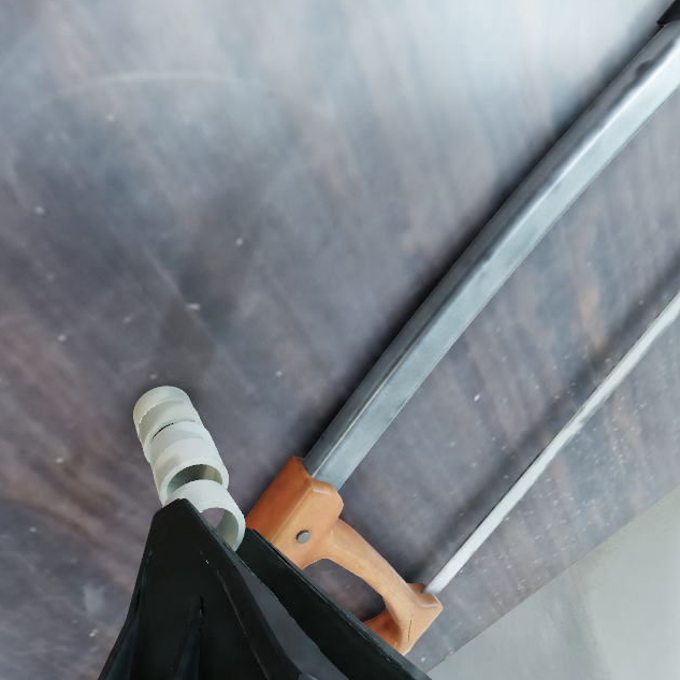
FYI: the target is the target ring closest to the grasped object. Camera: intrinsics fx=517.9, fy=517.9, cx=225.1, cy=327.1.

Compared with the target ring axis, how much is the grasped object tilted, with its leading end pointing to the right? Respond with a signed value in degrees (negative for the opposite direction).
-6

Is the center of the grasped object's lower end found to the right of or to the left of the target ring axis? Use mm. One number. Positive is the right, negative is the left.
-2.1

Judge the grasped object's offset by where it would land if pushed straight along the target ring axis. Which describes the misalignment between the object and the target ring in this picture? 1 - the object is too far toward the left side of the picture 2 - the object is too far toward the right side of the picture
1

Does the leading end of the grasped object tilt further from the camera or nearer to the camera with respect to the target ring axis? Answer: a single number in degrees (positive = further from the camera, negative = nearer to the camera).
7

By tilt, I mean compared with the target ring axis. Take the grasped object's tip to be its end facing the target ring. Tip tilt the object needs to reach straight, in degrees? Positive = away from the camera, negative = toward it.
-7°

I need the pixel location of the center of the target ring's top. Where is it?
[194, 487]

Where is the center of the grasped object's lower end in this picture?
[195, 513]

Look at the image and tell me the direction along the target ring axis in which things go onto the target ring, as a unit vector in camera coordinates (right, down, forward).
[-0.30, -0.41, 0.86]

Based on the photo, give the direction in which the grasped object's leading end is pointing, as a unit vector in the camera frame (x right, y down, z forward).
[-0.36, -0.27, 0.89]

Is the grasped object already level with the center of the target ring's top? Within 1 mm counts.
no

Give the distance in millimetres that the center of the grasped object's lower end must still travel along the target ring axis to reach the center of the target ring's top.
9.4 mm

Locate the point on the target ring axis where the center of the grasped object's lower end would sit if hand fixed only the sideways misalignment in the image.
[203, 510]

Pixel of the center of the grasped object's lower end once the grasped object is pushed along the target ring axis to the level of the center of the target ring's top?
[187, 490]
